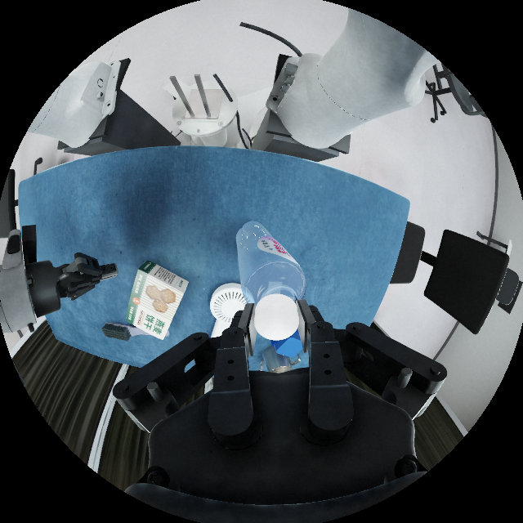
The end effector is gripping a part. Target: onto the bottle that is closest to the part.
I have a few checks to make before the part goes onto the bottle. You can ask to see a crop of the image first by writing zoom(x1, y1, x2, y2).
zoom(210, 250, 310, 350)
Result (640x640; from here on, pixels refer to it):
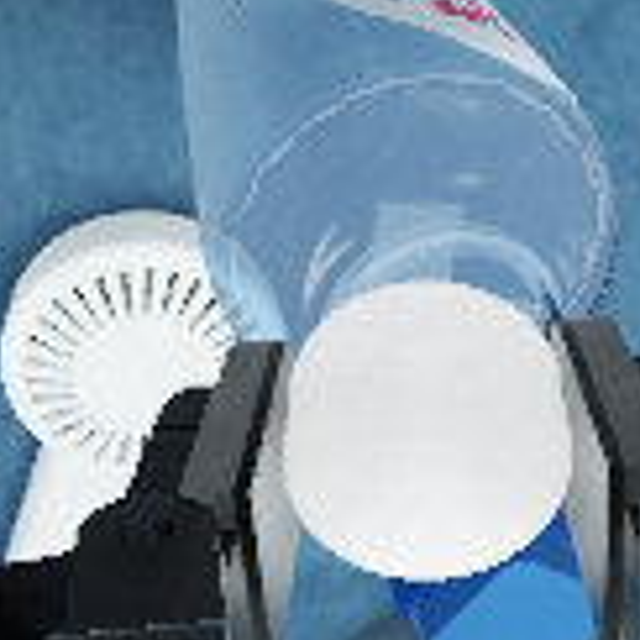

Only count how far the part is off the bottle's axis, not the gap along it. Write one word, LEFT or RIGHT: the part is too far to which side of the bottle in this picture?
LEFT

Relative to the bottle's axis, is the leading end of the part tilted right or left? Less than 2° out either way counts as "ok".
Right

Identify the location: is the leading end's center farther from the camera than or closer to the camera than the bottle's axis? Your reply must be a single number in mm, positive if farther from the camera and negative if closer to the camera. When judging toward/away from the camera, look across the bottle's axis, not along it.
-2.1

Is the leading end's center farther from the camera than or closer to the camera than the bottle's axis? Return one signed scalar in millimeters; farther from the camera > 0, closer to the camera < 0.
-2.1

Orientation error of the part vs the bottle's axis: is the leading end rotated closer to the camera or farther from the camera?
Farther

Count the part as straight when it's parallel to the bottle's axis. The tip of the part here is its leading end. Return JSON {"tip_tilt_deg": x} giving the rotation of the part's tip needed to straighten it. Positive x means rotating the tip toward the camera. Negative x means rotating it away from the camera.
{"tip_tilt_deg": 9}
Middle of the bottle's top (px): (445, 341)
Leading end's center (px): (425, 402)
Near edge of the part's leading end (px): (382, 286)
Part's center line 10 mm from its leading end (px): (427, 449)
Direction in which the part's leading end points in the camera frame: [0.05, -0.27, 0.96]
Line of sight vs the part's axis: 31°
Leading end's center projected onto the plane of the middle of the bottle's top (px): (403, 343)
